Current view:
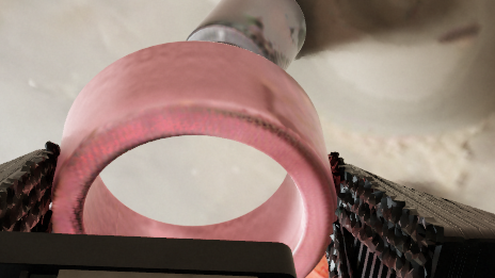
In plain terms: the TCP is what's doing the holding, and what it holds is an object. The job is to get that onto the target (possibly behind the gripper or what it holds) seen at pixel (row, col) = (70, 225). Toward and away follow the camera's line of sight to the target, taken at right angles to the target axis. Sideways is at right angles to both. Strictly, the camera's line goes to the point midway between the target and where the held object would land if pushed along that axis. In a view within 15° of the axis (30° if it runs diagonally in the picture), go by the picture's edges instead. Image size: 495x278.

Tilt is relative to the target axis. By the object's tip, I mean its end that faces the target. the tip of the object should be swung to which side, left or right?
right
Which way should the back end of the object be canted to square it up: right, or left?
It should be canted left.
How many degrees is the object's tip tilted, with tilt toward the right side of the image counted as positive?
-21.3°
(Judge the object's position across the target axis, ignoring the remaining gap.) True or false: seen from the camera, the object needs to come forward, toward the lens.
True
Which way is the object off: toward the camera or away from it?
Away from the camera, 14.2 mm.
